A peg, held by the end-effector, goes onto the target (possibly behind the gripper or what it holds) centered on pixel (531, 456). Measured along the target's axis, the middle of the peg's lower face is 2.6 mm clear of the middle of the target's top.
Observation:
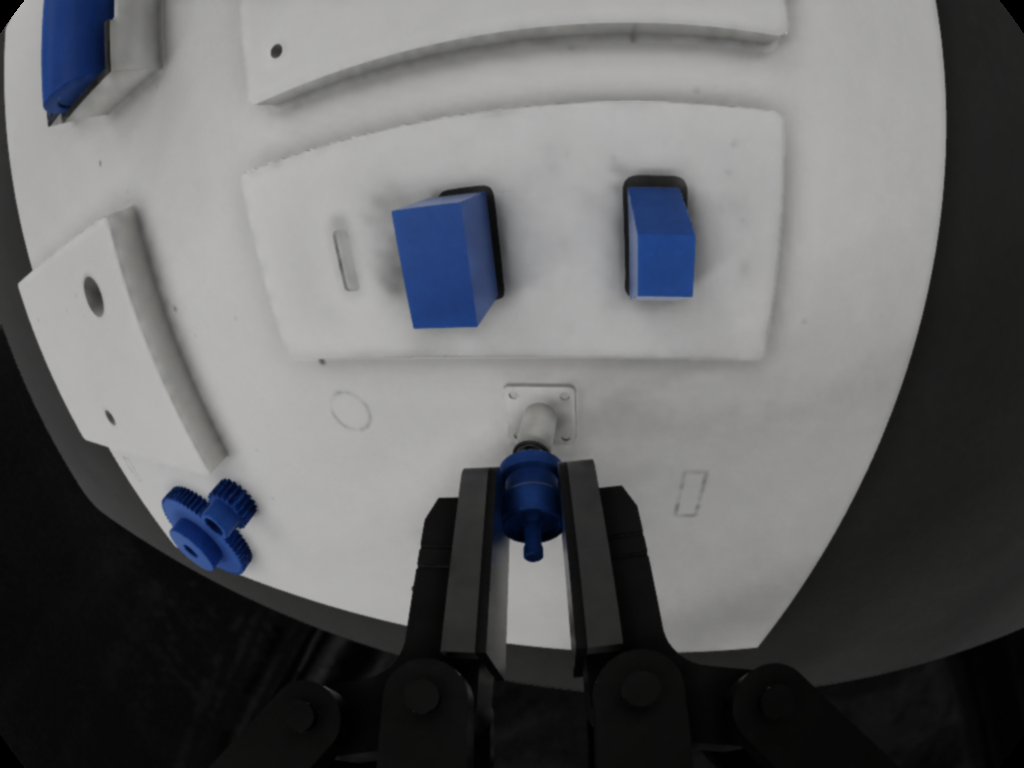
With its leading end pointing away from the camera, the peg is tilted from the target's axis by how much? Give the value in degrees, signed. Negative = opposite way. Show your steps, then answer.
If it were straight, the peg would be seen about 43° from end-on
It's seen about 48° from end-on
Its back end leans 48 - 43 = 5° further from the camera, so its leading end points nearer to the camera
Answer: -5

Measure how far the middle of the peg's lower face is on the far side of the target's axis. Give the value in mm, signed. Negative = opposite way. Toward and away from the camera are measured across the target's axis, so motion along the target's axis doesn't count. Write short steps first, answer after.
Leading end at [531, 470], target at [531, 456]
Gap along the axis ≈ 2.6 mm
Pushed straight on, it lands at [533, 462]
Its miss has a component of 5.2 px further from the camera
Scale that way ≈ 3.33 px/mm
Offset = 5.2 / 3.33 = 1.6 mm
Answer: 1.6

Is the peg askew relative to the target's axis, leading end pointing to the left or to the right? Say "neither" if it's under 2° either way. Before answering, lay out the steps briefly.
Leading end at [531, 470]
20 mm back along its center line: [533, 548]
If it were straight, that would be at [514, 541]
The difference has a component of 19.7 px to the right
At about 5.36 px/mm, that's 19.7 / 5.36 = 3.7 mm
Its back end leans asin(3.7 / 20) = 11° that way, so its leading end points to the left
Answer: left
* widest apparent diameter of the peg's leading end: 65 px
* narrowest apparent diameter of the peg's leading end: 43 px
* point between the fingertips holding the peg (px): [532, 520]
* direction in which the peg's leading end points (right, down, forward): [0.01, -0.60, 0.80]
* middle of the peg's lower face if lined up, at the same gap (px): [529, 464]
